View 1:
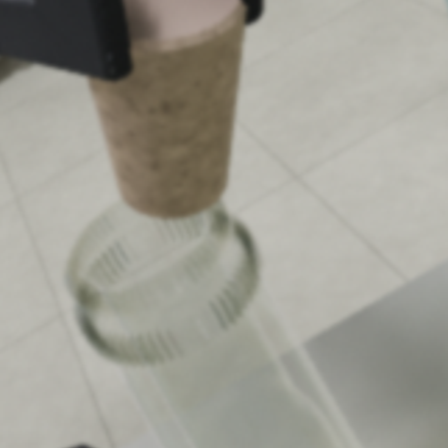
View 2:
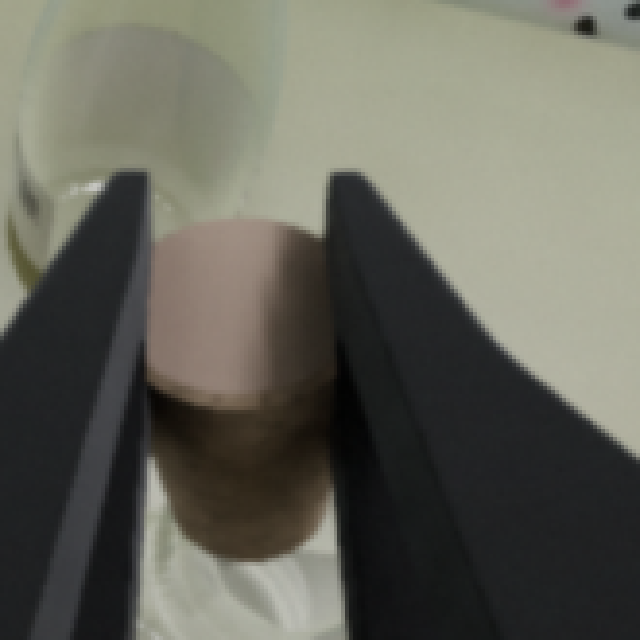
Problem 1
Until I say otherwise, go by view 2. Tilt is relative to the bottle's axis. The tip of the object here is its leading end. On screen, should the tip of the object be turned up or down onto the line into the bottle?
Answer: up
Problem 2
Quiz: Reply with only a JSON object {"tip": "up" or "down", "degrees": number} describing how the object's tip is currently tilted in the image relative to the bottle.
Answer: {"tip": "down", "degrees": 18.5}
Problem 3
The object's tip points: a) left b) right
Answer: b
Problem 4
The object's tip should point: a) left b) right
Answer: a
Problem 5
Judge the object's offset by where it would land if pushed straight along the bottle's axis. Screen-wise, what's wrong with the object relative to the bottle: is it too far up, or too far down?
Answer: It's too far up on the screen.
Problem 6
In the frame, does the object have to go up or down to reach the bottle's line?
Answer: It has to go down in the frame.
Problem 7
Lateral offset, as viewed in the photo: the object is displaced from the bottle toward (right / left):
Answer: Left
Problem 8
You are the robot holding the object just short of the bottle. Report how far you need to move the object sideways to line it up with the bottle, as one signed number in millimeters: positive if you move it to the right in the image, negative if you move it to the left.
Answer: +7.8 mm
